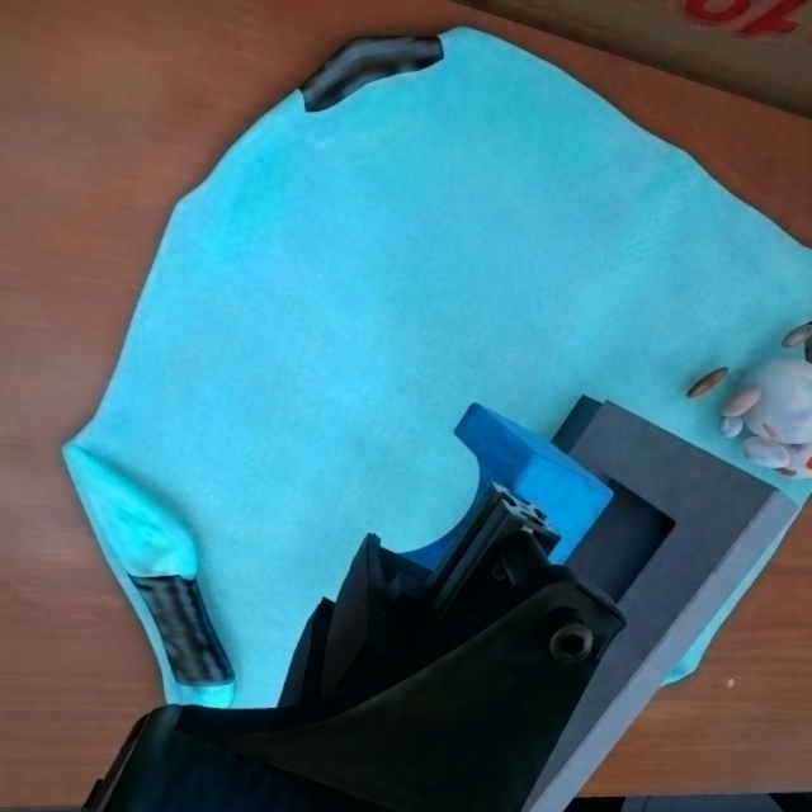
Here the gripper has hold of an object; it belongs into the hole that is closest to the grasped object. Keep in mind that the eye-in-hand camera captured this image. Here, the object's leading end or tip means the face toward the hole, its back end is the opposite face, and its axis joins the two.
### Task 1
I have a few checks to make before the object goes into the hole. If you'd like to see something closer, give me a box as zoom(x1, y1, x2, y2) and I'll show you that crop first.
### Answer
zoom(330, 330, 770, 770)
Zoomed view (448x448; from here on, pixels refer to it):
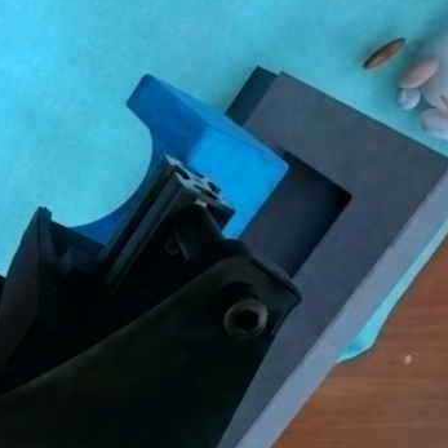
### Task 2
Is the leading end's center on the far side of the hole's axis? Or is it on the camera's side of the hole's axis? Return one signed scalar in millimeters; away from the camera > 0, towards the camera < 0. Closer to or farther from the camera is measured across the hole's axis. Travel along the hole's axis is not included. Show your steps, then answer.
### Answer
Leading end at (187, 225), hole at (247, 249)
Gap along the axis ≈ 28.5 mm
Pushed straight in, it lands at (247, 246)
Its miss has a component of 0.4 px away from the camera
Scale that way ≈ 3.04 px/mm
Offset = 0.4 / 3.04 = 0.1 mm
=> 0.1
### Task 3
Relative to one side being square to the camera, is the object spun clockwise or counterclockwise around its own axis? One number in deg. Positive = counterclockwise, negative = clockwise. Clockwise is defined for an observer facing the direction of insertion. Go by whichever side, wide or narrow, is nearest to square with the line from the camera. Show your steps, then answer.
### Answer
Across its leading end, its midline runs from (127, 309) to (252, 135)
Square to the camera, that would run from (154, 338) to (218, 121)
So it's rolled about 24° clockwise
=> -24
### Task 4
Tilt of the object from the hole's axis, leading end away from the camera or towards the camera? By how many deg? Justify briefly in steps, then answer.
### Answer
Leading end at (187, 225)
20 mm back along its center line: (134, 206)
If it were straight, that would be at (137, 208)
The difference has a component of 3.0 px away from the camera
At about 2.93 px/mm, that's 3.0 / 2.93 = 1.0 mm
Its back end leans asin(1.0 / 20) = 3° that way, so its leading end points towards the camera
=> towards, 3 degrees
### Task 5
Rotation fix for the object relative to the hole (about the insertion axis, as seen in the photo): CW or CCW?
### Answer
CCW
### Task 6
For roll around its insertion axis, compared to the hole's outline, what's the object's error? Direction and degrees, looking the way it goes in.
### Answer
Clockwise 2°
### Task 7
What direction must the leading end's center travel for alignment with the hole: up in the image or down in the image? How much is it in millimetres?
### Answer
down, 0.7 mm
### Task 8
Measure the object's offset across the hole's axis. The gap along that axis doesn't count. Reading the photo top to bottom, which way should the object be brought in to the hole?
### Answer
Toward the bottom
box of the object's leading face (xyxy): [106, 110, 292, 354]
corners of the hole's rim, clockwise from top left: (269, 138), (353, 195), (222, 373), (161, 291)
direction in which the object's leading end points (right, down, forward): [0.77, 0.38, 0.52]
